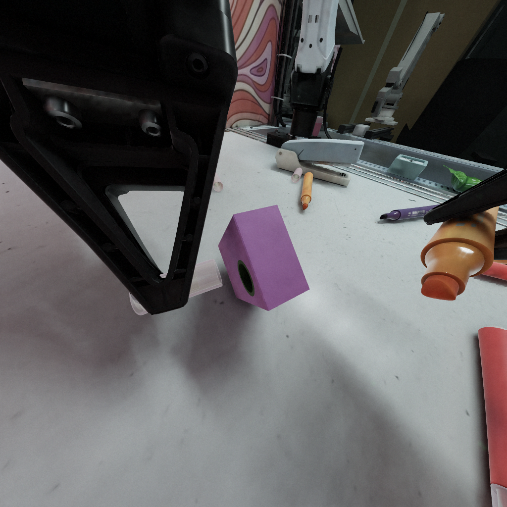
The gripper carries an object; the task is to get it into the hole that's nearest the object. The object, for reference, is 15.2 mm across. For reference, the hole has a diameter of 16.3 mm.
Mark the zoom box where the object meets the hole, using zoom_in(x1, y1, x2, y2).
zoom_in(170, 220, 270, 320)
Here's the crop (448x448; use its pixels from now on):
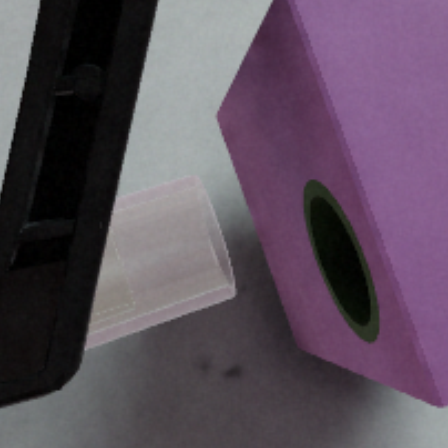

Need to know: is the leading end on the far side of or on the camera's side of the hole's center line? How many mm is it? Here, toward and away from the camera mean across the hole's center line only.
4 mm to the far side

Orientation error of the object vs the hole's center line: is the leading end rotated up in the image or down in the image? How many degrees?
1.4° down

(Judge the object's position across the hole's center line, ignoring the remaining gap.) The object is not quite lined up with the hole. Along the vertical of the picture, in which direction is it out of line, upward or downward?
Upward

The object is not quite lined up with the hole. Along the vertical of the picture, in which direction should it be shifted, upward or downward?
Downward

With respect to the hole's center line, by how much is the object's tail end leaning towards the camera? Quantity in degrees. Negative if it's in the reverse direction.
-0.9
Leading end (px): x=214, y=235
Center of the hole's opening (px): x=338, y=260
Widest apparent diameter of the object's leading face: 129 px
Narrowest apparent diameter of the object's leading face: 14 px
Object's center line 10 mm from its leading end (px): x=128, y=264
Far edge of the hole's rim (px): x=321, y=264
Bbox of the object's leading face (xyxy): [194, 173, 236, 296]
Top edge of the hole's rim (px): x=314, y=196
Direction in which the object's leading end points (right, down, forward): [0.89, -0.28, 0.35]
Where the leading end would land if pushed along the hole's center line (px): x=307, y=201
